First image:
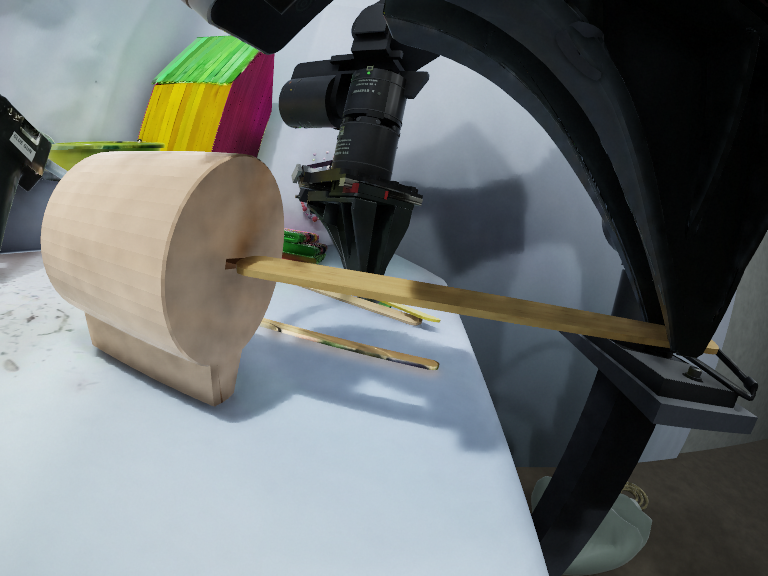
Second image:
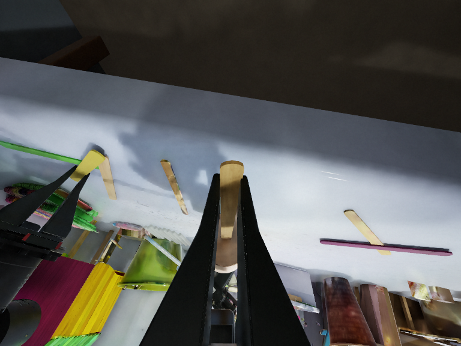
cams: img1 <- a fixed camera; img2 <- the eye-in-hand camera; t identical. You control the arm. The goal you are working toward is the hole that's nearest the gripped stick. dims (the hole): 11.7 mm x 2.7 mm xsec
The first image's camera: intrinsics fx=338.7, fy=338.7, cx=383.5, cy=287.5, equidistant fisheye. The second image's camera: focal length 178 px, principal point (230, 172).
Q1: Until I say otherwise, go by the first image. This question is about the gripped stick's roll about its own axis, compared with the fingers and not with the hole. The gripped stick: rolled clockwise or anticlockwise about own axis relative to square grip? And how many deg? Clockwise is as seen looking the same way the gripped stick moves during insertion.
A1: 2° anticlockwise
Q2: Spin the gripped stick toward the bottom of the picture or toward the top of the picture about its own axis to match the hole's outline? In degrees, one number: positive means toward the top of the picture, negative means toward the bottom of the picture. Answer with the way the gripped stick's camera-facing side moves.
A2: 15
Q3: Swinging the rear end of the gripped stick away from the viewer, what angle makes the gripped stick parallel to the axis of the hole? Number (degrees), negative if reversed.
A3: 0
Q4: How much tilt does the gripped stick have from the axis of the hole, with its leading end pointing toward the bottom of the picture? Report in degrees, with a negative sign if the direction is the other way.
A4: 3
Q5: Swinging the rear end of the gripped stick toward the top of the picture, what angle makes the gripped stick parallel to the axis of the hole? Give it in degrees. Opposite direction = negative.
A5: -3
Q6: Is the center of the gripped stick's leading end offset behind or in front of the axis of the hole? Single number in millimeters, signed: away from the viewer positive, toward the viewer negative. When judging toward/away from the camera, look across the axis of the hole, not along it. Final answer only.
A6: -0.5
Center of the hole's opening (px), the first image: (237, 263)
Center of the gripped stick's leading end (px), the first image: (240, 262)
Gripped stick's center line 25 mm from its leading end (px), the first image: (329, 278)
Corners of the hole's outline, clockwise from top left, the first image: (226, 258), (249, 257), (248, 267), (224, 269)
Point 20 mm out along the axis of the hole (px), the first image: (306, 278)
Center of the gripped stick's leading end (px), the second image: (226, 237)
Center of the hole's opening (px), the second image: (225, 237)
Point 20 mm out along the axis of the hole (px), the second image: (226, 231)
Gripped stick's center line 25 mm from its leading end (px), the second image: (226, 231)
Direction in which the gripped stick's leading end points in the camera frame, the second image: [-0.04, 0.53, 0.84]
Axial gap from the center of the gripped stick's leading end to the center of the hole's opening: 0.9 mm
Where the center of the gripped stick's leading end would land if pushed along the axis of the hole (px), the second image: (226, 237)
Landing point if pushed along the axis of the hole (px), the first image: (237, 262)
